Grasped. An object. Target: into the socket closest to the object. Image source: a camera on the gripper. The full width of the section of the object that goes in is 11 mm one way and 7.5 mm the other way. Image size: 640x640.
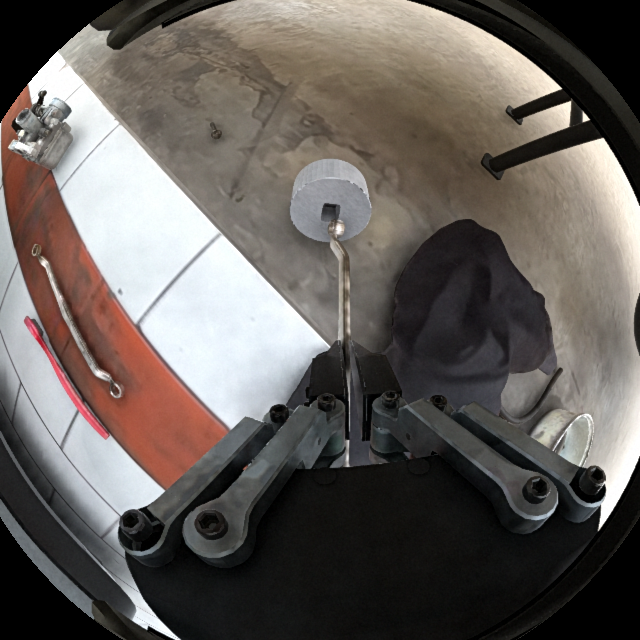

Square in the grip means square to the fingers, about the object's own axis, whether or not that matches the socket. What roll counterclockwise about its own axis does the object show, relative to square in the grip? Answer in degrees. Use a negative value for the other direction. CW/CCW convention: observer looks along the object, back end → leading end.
-26
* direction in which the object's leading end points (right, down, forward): [0.01, -0.97, 0.25]
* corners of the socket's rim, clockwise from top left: [323, 202], [341, 205], [337, 223], [320, 221]
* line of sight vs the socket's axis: 36 degrees
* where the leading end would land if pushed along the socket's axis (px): [335, 212]
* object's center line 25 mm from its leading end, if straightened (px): [336, 248]
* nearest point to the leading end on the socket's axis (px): [330, 221]
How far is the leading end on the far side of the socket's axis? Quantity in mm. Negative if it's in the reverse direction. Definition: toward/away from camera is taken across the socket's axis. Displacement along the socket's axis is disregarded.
-0.2
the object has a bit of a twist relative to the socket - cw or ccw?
cw
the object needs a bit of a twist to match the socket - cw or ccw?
ccw
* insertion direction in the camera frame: [0.02, -0.86, 0.50]
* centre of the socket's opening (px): [330, 213]
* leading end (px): [335, 220]
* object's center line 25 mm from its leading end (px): [336, 255]
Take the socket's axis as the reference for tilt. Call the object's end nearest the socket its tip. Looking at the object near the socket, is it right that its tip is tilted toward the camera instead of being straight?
Yes
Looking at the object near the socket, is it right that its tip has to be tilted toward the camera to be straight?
No
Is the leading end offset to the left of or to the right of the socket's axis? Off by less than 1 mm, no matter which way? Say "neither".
right
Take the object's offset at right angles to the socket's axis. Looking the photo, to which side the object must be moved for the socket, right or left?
Left
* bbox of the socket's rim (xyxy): [320, 202, 341, 223]
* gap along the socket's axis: 8.7 mm
